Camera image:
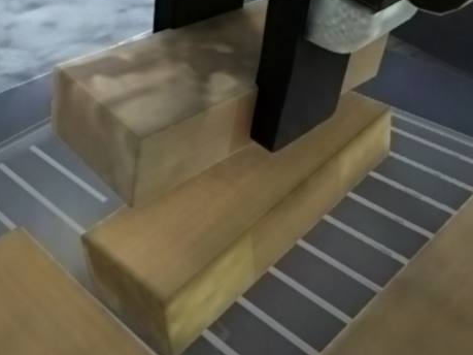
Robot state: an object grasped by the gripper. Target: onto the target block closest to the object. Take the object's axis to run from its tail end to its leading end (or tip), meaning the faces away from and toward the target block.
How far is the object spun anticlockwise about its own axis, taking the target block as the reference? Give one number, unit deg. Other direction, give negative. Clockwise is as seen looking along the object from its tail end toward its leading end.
-1
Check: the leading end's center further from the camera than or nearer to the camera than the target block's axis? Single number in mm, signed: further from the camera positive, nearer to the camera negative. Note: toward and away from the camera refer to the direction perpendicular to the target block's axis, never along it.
3.3
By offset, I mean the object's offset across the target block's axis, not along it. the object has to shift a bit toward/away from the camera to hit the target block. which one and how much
toward, 3.3 mm
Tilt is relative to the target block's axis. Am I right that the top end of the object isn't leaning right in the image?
No
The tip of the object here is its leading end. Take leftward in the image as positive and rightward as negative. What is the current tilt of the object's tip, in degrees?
13°
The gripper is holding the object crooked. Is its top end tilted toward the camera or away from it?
toward
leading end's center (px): [235, 99]
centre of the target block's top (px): [253, 163]
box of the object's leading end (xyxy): [49, 31, 377, 211]
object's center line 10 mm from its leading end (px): [242, 60]
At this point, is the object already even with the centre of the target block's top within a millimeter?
no
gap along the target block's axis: 14.6 mm
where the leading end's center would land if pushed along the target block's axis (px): [239, 154]
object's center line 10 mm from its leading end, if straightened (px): [231, 59]
